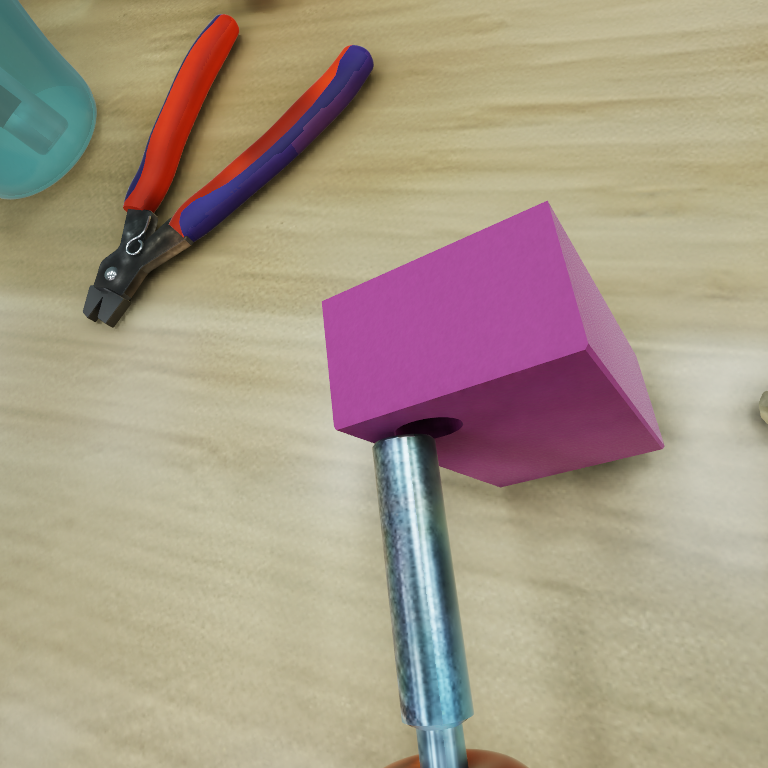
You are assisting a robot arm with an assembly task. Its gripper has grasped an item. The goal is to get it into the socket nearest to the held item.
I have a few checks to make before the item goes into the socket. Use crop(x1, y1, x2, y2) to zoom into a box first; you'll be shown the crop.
crop(260, 320, 610, 670)
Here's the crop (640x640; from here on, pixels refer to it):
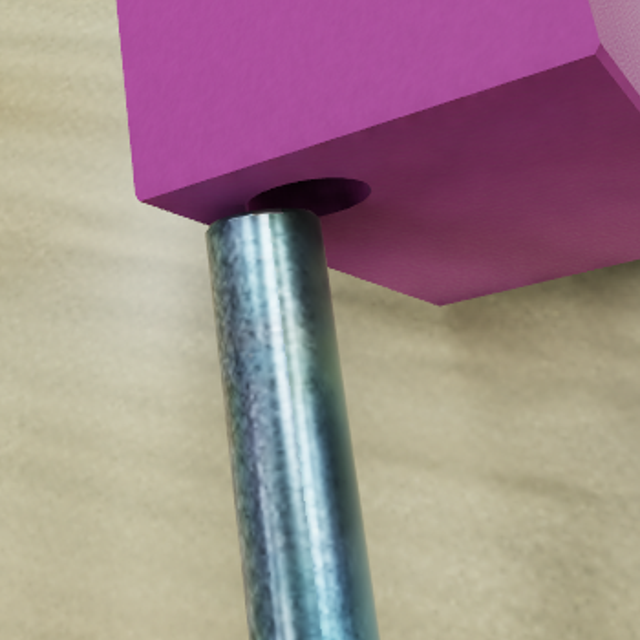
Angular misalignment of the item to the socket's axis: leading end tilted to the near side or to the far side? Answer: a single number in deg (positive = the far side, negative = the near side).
-3.9
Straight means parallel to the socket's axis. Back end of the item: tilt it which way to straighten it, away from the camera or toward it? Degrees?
Toward the camera, 3.9°
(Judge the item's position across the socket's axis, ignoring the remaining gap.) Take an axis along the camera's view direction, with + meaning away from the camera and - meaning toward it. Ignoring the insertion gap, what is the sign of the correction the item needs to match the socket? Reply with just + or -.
-
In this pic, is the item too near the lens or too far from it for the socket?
Too far
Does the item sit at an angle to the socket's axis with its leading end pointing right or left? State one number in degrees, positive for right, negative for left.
1.1
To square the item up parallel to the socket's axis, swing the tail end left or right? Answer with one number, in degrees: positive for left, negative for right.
-1.1
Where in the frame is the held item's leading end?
(262, 221)
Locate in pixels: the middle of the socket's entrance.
(308, 200)
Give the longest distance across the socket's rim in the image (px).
127
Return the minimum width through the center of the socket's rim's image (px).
38
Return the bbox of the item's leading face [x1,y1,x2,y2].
[204, 206, 319, 235]
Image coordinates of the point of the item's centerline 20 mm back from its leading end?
(291, 455)
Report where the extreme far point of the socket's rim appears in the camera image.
(309, 218)
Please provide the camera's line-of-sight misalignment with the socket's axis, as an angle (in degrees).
72.7
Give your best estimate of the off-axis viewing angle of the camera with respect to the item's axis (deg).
77.3
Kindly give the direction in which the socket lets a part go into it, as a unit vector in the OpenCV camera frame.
[-0.12, -0.92, 0.38]
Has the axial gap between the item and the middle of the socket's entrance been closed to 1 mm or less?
yes
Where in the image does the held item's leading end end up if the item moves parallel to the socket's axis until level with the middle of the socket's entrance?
(260, 212)
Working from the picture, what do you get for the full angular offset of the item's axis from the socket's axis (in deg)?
4.0
